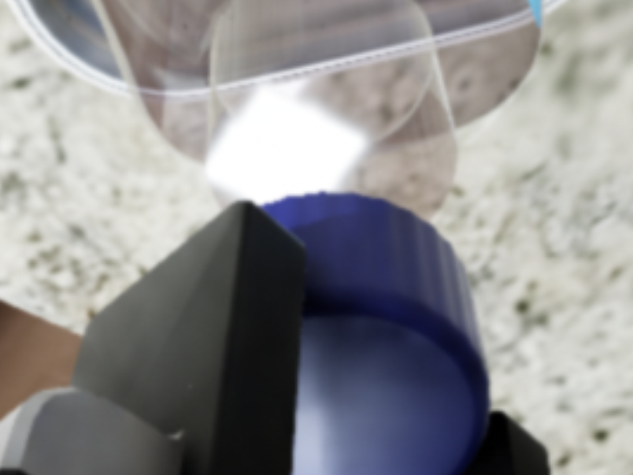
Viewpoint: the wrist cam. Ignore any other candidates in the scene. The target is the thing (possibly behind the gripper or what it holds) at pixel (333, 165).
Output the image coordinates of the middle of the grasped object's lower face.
(326, 319)
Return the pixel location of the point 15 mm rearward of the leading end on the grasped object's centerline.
(333, 414)
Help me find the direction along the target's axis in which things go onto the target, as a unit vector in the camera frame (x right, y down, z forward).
[-0.08, -0.67, 0.74]
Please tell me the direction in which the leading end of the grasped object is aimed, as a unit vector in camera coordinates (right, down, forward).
[-0.08, -0.61, 0.79]
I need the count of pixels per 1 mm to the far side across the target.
8.2
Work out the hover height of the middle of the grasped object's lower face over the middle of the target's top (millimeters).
8.6 mm
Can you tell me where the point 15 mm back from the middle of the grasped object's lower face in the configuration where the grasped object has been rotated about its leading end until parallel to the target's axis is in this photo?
(334, 423)
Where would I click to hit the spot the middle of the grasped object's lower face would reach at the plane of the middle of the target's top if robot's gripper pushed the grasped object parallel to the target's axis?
(322, 267)
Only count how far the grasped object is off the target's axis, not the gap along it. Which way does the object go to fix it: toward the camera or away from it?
Toward the camera, 13.3 mm.
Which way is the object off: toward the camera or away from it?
Away from the camera, 13.3 mm.
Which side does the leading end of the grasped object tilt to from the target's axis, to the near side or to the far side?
Far side
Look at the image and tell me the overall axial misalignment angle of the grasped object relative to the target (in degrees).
5°
